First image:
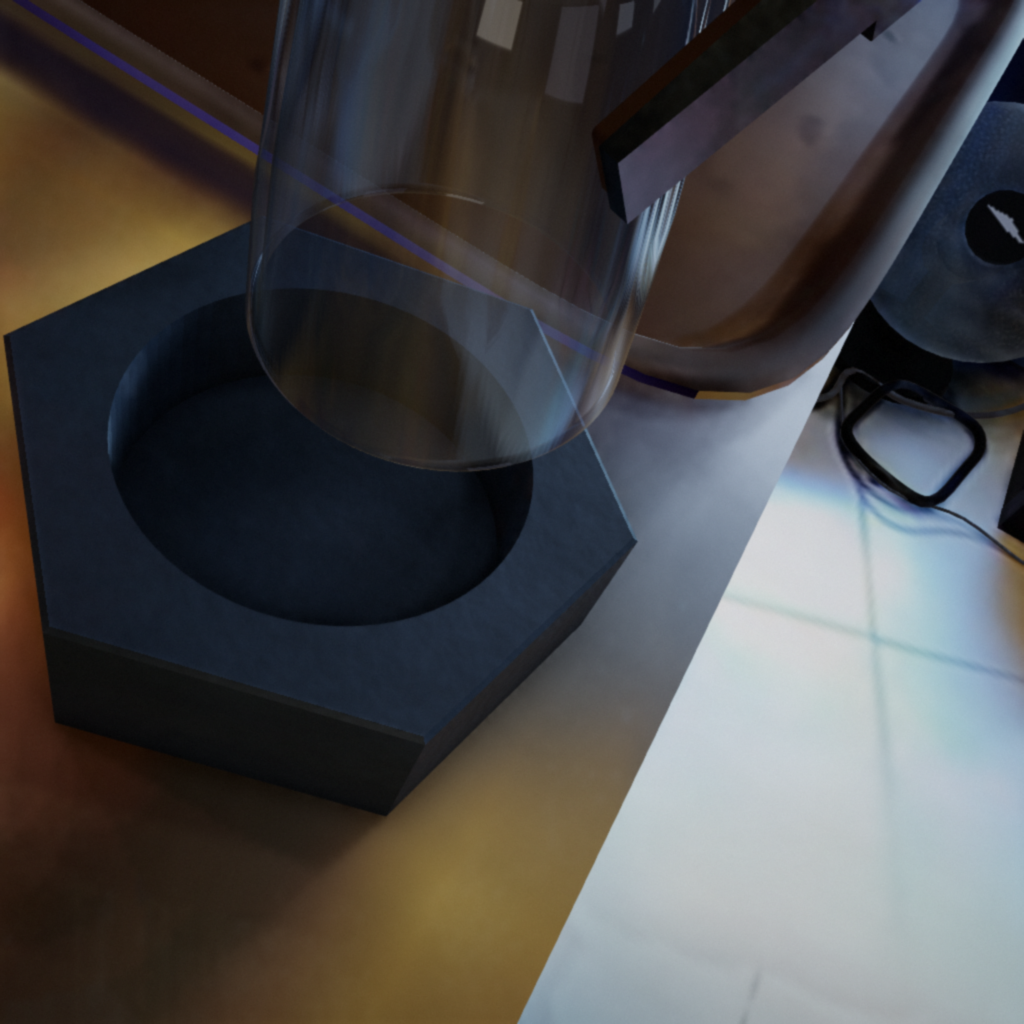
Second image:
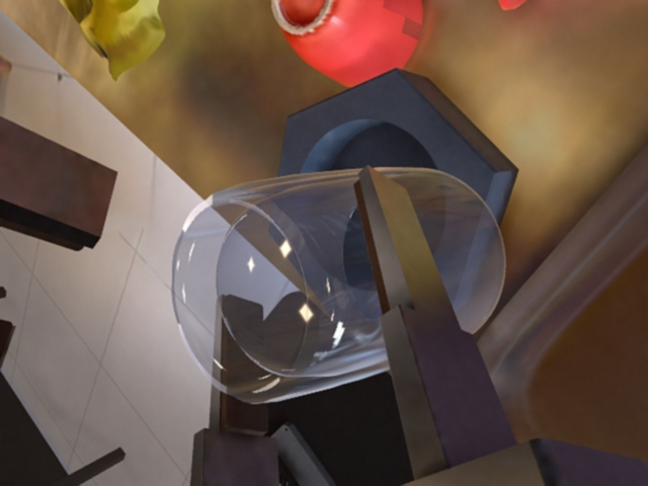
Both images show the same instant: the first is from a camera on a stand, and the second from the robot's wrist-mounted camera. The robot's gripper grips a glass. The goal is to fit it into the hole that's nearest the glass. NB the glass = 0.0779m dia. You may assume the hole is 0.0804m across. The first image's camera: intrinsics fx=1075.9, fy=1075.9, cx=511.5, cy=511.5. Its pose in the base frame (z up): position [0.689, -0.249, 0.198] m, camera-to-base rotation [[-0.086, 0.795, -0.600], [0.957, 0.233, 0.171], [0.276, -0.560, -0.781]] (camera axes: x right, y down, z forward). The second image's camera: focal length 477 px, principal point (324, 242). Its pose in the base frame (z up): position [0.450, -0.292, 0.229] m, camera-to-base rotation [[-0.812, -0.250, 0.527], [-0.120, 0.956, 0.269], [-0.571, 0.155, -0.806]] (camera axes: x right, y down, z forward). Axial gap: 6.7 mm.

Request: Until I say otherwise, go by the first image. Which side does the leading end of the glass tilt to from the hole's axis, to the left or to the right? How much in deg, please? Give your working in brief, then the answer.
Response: Leading end at (439, 320)
50 mm back along its center line: (480, 118)
If it were straight, that would be at (504, 115)
The difference has a component of 22.5 px to the left
At about 5.94 px/mm, that's 22.5 / 5.94 = 3.8 mm
Its rear end leans asin(3.8 / 50) = 4° that way, so its leading end points to the right
So: Right, 4°
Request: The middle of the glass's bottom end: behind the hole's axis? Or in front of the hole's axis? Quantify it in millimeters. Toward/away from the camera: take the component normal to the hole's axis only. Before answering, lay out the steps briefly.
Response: The first image: leading end at (439, 320), hole at (332, 440)
The second image: leading end at (414, 259), hole at (363, 207)
Let g be the gap along the axis, d the offset away from the first image's camera, and s the offset to the right in the first image
s ≈ 13.9 mm
In the first image it looks 29.3 mm out along the axis: 0.63 g + 0.78 d - 0.04 s = 29.3
In the second image it looks -17.7 mm out along the axis: 0.51 g - 0.79 d + 0.35 s = -17.7
Solving: g = 6.7 mm, d = 32.9 mm
So: Behind, 32.9 mm
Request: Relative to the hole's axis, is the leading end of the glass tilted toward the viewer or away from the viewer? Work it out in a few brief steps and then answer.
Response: If it were straight, the glass would be seen about 47° from end-on
It's seen about 43° from end-on
Its rear end leans 47 - 43 = 4° toward the viewer, so its leading end points away from the viewer
So: Away
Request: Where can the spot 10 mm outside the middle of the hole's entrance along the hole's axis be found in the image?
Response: (340, 406)
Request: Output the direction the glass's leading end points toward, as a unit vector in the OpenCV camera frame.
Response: [-0.20, 0.53, 0.82]
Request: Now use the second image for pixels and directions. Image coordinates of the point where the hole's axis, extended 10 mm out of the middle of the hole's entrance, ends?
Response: (352, 209)
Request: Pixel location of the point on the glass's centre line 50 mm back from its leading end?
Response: (349, 272)
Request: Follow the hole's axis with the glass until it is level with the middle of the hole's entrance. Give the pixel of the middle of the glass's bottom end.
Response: (420, 256)
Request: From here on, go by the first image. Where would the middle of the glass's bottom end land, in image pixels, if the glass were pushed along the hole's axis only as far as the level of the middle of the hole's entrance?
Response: (432, 342)
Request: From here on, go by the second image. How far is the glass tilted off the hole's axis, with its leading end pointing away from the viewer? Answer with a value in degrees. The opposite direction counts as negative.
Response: -1
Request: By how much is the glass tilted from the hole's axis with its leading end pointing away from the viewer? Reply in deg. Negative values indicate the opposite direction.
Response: -1
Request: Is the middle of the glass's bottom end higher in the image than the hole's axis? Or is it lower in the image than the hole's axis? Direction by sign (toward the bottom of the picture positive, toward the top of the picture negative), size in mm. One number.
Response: 29.0
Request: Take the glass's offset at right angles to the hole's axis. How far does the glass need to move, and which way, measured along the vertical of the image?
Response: 29.0 mm toward the top
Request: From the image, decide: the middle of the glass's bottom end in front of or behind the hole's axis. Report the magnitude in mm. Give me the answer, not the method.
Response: In front, 21.1 mm
